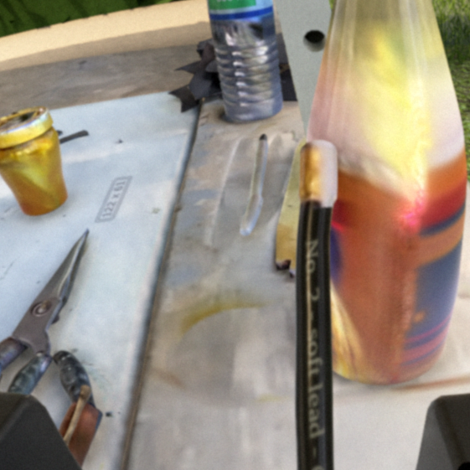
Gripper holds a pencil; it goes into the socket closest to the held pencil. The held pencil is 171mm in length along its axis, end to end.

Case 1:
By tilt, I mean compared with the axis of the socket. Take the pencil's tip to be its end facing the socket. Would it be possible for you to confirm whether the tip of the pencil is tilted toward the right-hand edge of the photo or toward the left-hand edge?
It is tilted toward the left-hand edge.

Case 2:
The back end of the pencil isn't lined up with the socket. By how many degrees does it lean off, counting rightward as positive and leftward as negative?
+2°

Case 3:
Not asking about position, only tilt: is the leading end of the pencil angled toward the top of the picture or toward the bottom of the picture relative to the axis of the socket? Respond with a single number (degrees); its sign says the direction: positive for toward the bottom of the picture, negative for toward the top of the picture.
-27

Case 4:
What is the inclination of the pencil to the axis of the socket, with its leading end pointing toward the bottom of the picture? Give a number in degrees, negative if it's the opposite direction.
-27
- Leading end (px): (318, 149)
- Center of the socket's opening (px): (314, 41)
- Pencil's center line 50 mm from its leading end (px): (321, 295)
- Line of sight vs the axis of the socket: 12°
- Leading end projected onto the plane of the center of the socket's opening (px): (314, 41)
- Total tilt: 28°
